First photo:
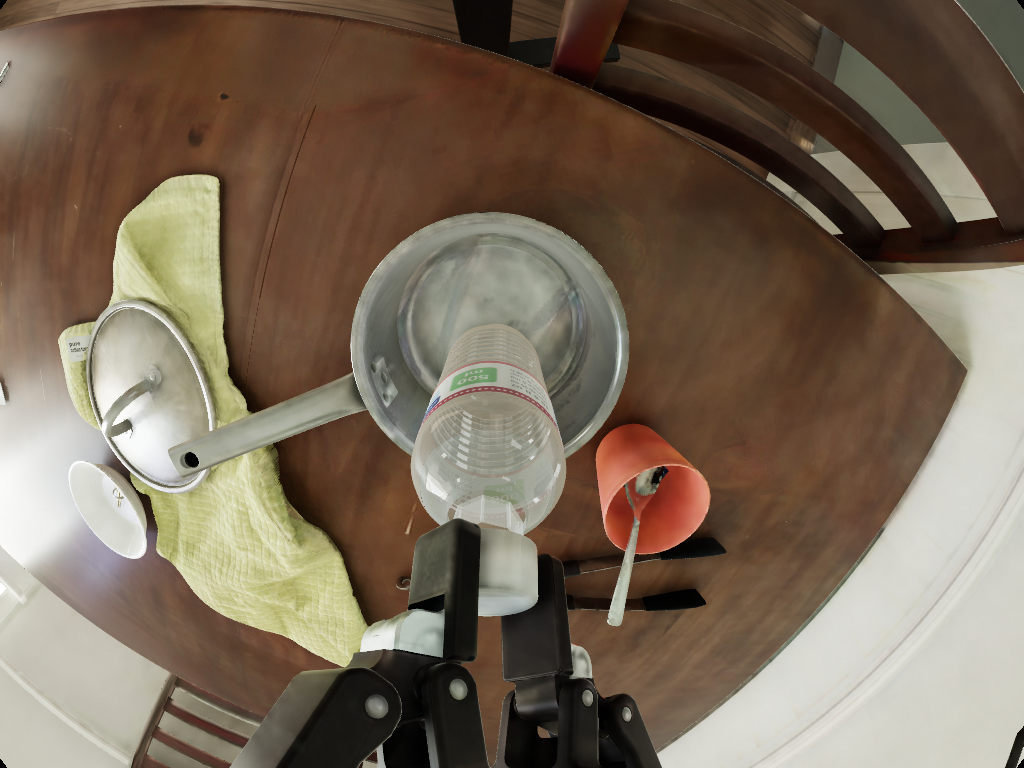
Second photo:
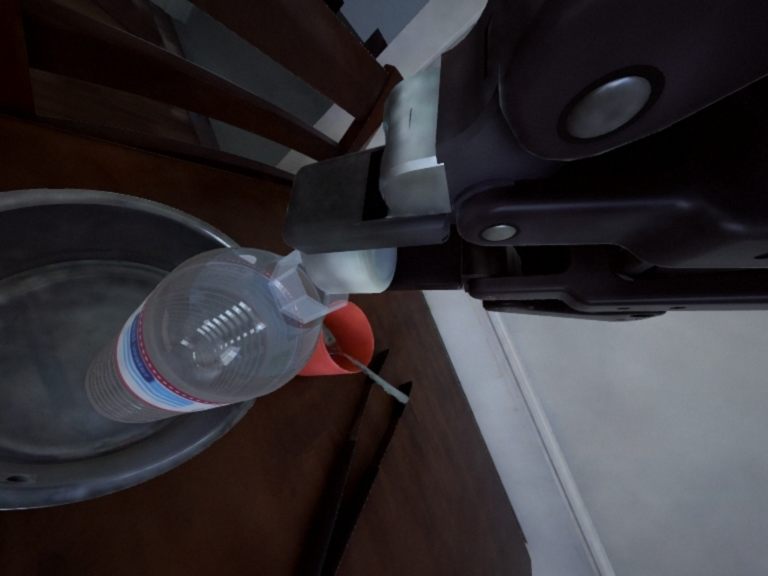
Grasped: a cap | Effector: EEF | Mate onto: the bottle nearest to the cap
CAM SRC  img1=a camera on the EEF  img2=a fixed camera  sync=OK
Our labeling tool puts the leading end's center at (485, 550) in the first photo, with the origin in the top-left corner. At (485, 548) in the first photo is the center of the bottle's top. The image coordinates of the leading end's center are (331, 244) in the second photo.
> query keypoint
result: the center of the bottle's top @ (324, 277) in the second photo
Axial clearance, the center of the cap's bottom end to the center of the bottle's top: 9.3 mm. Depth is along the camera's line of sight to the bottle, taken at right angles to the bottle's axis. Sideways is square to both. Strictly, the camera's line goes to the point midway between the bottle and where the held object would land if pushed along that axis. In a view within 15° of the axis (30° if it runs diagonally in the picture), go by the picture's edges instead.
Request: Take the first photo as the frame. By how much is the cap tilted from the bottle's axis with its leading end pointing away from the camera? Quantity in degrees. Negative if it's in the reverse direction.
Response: -23
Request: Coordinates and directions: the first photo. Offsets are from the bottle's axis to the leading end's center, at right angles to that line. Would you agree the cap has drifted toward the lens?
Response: Yes
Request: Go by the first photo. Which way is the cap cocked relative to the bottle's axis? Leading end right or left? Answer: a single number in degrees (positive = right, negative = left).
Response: -1
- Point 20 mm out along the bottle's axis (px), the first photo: (484, 593)
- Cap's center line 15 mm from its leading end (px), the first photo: (485, 597)
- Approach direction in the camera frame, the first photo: [-0.03, -0.35, 0.94]
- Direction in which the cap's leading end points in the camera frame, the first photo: [-0.01, -0.69, 0.72]
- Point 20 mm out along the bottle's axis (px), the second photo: (370, 251)
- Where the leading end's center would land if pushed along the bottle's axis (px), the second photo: (312, 257)
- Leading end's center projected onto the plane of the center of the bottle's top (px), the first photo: (486, 530)
